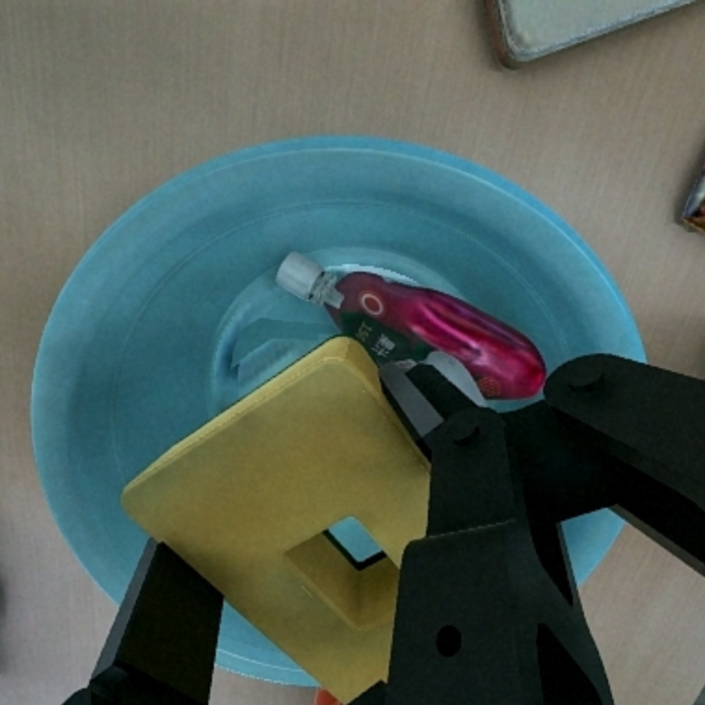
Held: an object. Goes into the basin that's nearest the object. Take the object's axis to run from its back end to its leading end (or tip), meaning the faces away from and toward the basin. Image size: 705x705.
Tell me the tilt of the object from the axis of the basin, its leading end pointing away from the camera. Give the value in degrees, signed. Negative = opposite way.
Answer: -1

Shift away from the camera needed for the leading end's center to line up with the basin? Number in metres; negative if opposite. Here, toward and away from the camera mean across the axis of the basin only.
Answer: 0.0108

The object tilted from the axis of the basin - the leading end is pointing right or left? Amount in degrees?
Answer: 0°

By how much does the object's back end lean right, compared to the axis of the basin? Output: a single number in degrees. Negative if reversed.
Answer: 0
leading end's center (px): (354, 508)
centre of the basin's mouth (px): (349, 468)
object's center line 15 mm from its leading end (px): (353, 545)
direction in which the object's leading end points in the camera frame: [-0.03, -0.32, 0.95]
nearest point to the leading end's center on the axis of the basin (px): (345, 535)
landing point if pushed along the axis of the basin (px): (356, 445)
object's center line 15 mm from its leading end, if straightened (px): (353, 545)
